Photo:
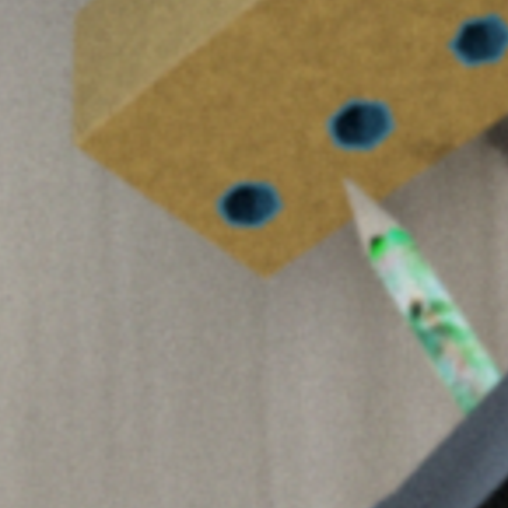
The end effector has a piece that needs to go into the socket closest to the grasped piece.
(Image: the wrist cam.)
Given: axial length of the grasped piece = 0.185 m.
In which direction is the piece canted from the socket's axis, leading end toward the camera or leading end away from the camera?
away
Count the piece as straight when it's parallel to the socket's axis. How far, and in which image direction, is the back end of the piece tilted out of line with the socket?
12° to the right
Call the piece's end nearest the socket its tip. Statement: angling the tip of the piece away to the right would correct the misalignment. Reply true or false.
true
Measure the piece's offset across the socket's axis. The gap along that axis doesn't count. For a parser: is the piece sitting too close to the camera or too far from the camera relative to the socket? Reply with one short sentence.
It is too close to the camera.
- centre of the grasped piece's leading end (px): (347, 180)
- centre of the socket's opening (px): (360, 125)
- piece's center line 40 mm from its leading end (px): (447, 340)
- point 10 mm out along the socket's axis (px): (371, 165)
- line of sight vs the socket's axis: 42°
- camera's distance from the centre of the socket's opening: 20.8 cm
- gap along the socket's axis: 0.0144 m
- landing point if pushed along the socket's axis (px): (333, 121)
